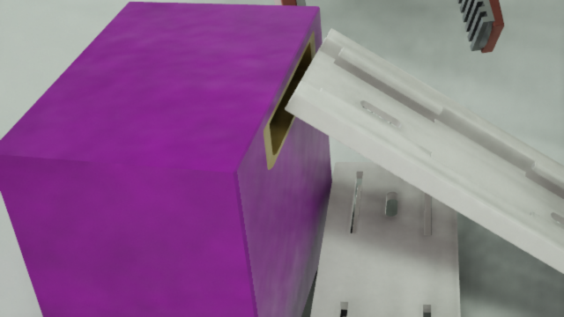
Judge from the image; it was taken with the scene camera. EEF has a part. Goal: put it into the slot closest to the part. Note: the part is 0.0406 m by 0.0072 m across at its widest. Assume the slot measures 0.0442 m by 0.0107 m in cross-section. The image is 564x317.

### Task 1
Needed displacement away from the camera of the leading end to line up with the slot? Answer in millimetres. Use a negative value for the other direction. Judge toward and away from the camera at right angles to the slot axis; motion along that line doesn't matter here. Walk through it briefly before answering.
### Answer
Leading end at (308, 66), slot at (292, 97)
Gap along the axis ≈ 3.1 mm
Pushed straight in, it lands at (297, 65)
Its miss has a component of 3.2 px away from the camera
Scale that way ≈ 0.92 px/mm
Offset = 3.2 / 0.92 = 3.5 mm
Answer: -3.5
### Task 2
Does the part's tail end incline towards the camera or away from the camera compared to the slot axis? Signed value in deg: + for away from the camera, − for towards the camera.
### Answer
14
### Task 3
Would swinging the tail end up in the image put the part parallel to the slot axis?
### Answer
yes
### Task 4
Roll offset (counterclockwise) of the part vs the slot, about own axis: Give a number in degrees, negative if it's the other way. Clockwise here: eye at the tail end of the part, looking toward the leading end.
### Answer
-3
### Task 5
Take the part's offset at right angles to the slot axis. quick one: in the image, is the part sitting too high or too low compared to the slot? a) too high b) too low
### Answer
a
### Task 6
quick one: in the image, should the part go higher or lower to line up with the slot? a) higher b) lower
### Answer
b
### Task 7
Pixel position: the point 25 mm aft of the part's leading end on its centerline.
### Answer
(388, 113)
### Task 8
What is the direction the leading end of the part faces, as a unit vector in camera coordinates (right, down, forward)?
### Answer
[-0.86, -0.51, -0.03]
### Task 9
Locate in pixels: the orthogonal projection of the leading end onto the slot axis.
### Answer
(304, 97)
